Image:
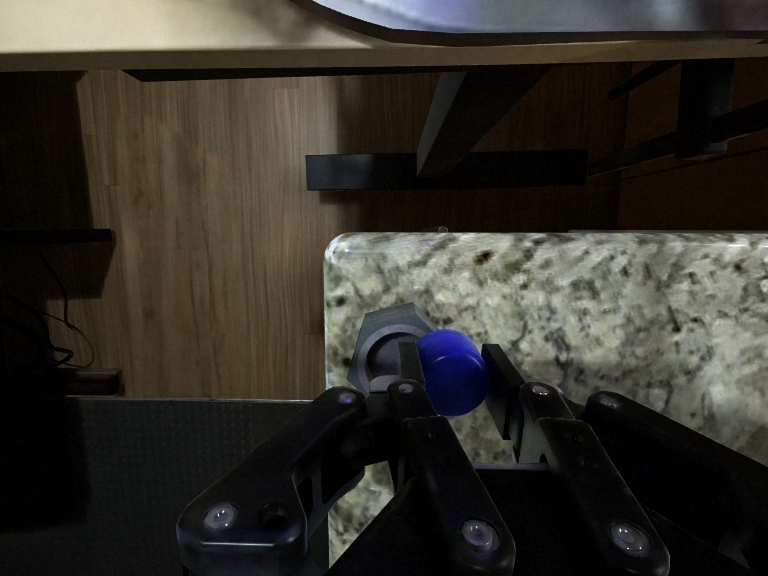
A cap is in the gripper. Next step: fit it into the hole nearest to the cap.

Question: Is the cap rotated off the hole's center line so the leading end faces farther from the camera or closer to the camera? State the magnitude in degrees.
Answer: closer, 7°
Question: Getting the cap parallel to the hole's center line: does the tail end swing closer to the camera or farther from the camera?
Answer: closer
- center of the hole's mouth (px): x=400, y=366
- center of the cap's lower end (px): x=444, y=361
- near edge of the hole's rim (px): x=392, y=332
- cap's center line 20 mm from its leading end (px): x=452, y=383
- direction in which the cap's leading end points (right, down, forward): [-0.02, -0.26, 0.97]
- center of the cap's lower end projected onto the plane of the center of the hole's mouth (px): x=443, y=358
